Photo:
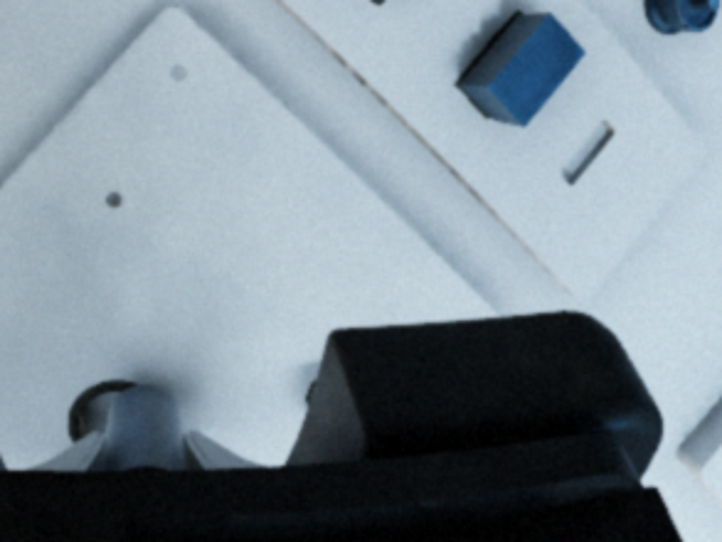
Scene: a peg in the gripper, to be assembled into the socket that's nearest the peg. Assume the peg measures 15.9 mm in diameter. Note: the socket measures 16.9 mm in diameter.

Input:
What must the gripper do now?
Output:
Swing the peg's back end 6° away from the viewer, pivoting on its leading end. Move the peg 6 mm to the left and 4 mm away from the viewer. Then guide it straight in.
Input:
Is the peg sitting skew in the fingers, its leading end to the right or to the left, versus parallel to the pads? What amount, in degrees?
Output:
0°
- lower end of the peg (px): [144, 417]
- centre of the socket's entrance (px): [116, 425]
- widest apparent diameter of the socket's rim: 76 px
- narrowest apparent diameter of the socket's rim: 67 px
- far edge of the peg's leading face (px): [143, 451]
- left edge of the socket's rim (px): [78, 424]
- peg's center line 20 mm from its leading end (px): [145, 449]
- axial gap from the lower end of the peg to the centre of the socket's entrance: 4 mm
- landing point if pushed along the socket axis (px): [144, 410]
